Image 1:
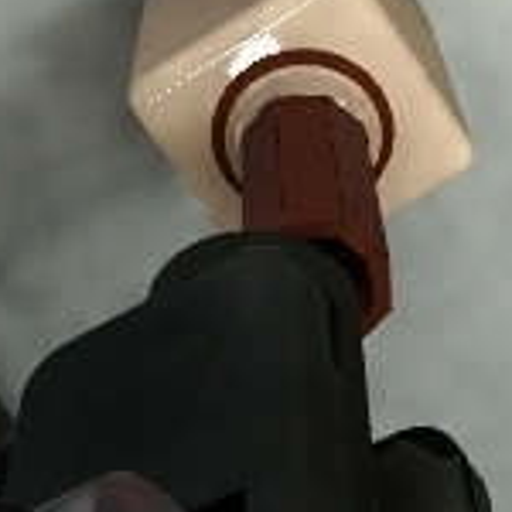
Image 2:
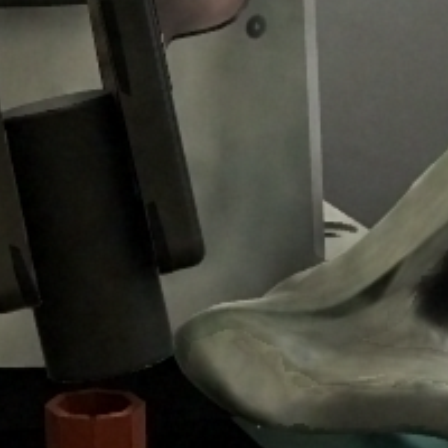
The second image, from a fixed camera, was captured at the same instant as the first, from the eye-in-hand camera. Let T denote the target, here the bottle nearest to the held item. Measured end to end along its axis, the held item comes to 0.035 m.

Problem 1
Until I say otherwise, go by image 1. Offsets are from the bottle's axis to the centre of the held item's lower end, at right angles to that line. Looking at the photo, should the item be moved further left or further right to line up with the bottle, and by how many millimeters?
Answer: Further right, 5.3 mm
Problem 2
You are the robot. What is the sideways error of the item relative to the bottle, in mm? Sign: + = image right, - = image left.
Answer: -5.3 mm
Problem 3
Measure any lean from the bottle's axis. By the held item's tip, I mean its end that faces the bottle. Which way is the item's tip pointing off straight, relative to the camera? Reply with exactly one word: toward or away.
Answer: toward
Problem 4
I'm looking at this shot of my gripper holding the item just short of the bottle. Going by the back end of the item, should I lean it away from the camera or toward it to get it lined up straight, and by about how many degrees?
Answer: Toward the camera, 12°
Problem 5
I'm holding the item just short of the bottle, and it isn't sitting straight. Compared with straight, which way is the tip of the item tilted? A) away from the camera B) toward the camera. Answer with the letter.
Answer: B
